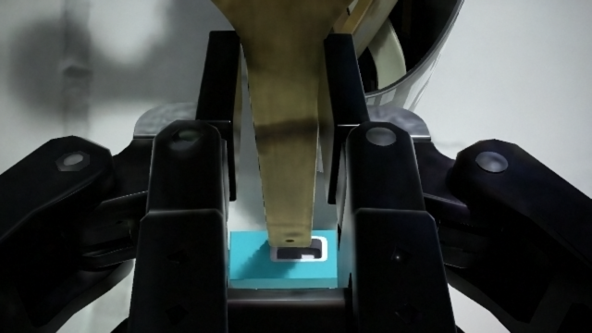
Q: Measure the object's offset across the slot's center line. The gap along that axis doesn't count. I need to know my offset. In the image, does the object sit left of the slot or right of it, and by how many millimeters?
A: Left of it, 4.7 mm
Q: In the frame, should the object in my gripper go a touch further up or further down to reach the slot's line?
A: down
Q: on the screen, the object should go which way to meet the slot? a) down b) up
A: a
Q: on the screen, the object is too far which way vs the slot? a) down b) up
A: b
